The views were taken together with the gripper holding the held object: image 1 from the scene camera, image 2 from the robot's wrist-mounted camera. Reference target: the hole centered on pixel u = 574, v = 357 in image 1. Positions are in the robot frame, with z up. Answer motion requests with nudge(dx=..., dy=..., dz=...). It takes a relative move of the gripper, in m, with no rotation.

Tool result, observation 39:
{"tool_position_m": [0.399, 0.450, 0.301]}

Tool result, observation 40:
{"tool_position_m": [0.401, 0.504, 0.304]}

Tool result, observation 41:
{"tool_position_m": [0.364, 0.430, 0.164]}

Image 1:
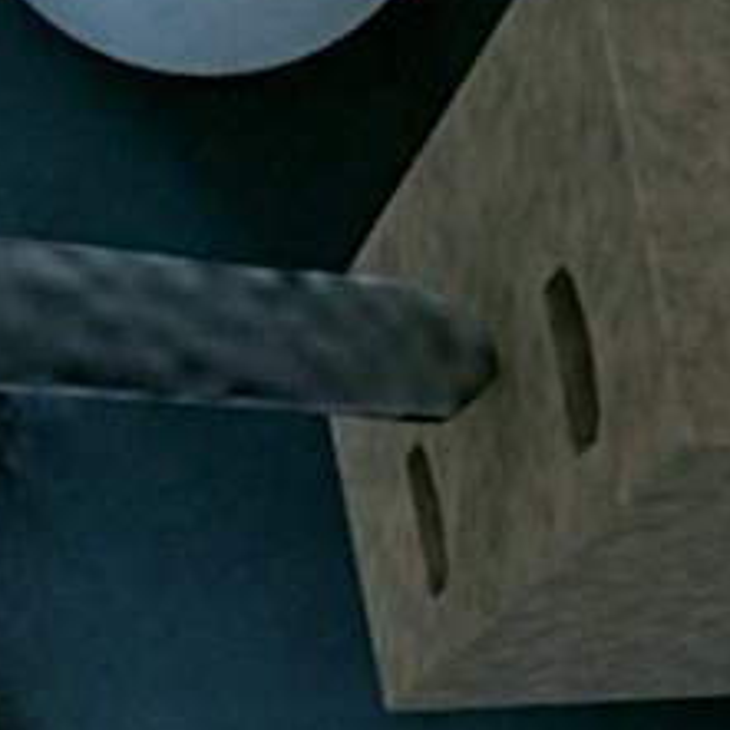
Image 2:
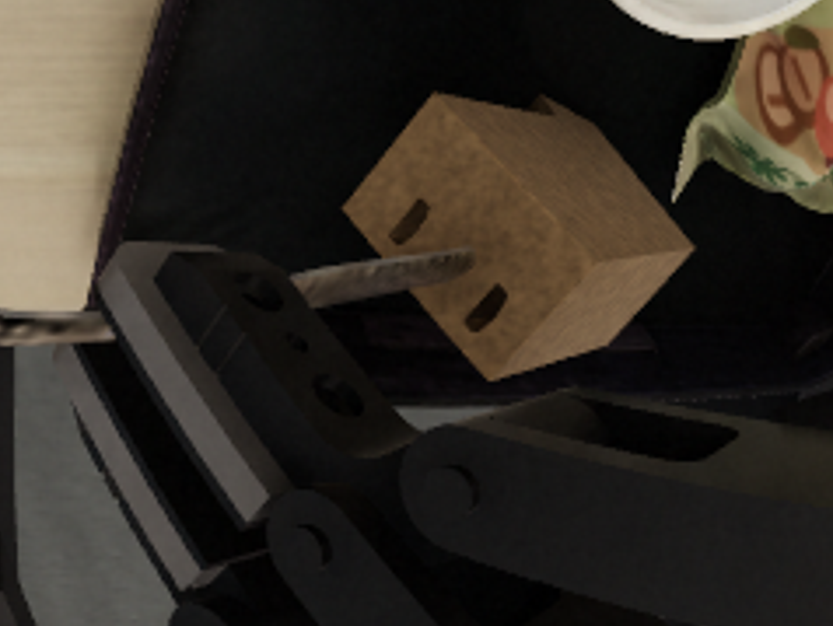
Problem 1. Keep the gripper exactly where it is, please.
nudge(dx=0.000, dy=0.000, dz=0.000)
